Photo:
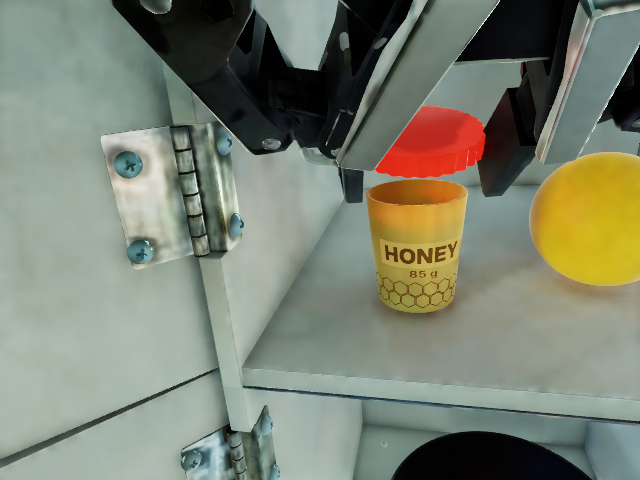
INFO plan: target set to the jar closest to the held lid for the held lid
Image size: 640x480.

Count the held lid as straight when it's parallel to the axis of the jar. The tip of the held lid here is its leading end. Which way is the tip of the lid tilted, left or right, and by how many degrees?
Left, 2.5 degrees
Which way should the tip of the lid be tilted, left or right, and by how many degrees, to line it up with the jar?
Right, 2.5 degrees
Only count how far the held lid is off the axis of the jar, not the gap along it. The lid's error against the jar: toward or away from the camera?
Toward
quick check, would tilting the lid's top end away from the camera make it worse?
no
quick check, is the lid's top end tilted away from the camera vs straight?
no
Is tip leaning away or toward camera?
away
